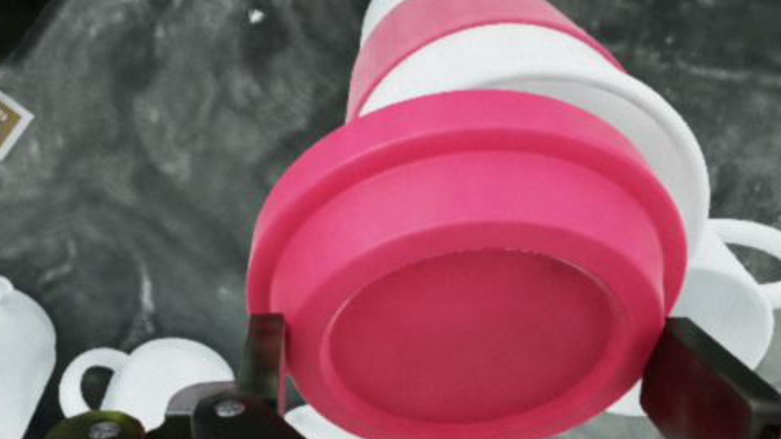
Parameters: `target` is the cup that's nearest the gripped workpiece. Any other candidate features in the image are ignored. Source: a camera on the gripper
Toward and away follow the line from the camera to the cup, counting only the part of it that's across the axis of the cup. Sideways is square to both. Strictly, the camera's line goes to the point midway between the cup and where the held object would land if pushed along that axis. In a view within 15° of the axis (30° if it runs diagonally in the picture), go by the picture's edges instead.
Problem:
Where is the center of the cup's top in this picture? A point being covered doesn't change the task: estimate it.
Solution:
x=515, y=238
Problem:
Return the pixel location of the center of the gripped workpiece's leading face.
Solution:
x=449, y=259
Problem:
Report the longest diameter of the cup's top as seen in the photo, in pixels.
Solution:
381 px
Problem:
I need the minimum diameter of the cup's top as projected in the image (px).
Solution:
297 px
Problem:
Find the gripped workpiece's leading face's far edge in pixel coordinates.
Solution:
x=488, y=373
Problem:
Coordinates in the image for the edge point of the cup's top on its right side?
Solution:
x=711, y=186
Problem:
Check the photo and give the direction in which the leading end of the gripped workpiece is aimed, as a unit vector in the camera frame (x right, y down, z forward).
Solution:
[0.04, -0.68, 0.74]
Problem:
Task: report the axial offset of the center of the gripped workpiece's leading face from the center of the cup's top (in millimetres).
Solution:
11 mm
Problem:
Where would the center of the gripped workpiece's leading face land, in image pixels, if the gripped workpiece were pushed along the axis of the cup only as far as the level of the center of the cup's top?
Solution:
x=443, y=235
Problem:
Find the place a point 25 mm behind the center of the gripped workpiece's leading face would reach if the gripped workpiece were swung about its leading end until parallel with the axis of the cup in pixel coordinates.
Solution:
x=464, y=327
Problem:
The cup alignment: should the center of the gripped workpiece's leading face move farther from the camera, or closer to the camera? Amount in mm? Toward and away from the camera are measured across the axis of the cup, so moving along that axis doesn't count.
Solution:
Farther, 7 mm
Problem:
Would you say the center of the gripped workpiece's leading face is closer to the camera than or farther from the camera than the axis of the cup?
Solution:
Closer
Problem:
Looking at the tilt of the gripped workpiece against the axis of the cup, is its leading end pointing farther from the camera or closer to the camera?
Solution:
Closer
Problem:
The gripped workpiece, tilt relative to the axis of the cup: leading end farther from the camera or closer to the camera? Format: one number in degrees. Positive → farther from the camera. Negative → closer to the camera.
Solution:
-9
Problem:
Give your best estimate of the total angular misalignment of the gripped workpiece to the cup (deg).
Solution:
10°
